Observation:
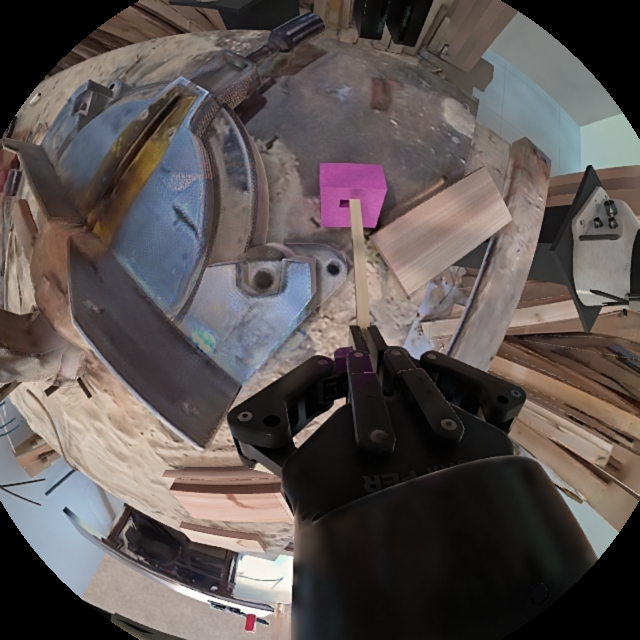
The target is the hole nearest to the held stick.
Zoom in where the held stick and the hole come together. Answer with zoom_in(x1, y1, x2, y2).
zoom_in(320, 150, 420, 250)
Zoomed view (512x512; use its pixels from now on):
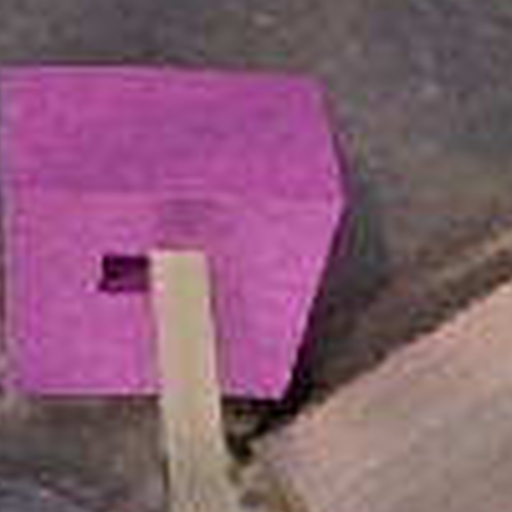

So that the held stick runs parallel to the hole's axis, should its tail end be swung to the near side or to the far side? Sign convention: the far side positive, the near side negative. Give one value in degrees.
-5.6

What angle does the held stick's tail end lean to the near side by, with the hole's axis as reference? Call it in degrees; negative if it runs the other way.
-5.6

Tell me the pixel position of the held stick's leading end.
(175, 263)

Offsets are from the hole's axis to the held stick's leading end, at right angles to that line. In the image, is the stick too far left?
No

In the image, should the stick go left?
Yes

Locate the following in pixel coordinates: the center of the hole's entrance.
(134, 275)

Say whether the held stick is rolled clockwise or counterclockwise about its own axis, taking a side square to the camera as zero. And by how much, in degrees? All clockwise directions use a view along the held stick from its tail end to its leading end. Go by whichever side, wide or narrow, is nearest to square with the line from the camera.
Hard to tell from this view: probably between 15.0° clockwise and 24.0° counterclockwise. A closer look or another angle would help.

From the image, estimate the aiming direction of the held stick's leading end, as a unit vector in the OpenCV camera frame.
[-0.02, -0.99, 0.14]

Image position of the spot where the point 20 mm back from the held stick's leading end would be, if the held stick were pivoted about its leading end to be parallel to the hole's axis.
(186, 366)

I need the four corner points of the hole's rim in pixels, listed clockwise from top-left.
(102, 255), (171, 256), (165, 295), (98, 294)

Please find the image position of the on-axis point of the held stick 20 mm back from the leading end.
(185, 373)

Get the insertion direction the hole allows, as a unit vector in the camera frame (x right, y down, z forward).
[-0.01, -0.97, 0.24]

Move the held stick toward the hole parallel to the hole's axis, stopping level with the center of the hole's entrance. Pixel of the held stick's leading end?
(170, 226)

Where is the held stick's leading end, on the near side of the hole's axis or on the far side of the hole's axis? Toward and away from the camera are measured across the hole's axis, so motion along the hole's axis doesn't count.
near side

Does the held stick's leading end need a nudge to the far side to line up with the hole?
yes

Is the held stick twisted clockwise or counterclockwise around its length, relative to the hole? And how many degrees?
Hard to tell from this view: somewhere between 26.0° clockwise and 14.0° counterclockwise. I'd look again from closer, or from another side.

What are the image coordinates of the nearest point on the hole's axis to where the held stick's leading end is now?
(137, 311)
